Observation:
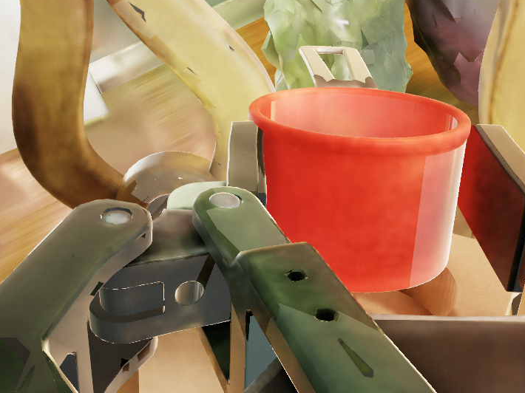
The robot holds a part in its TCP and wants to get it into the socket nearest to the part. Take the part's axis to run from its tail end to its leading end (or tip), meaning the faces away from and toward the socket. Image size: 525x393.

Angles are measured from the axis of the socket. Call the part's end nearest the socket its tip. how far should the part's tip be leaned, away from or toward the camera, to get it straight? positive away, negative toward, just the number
+5°

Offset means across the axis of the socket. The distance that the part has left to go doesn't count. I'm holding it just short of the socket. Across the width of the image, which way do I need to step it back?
To the right.

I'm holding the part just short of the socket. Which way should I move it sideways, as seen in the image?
Right.

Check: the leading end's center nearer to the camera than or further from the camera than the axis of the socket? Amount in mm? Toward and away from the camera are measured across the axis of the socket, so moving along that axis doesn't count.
further, 2.2 mm

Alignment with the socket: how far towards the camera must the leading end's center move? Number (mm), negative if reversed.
2.2
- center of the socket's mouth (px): [353, 274]
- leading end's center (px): [347, 247]
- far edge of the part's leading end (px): [352, 211]
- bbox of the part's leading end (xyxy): [249, 210, 447, 294]
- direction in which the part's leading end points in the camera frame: [-0.03, 0.95, 0.32]
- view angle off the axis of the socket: 59°
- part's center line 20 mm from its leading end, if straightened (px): [355, 174]
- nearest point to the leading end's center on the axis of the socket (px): [356, 253]
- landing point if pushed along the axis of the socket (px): [344, 268]
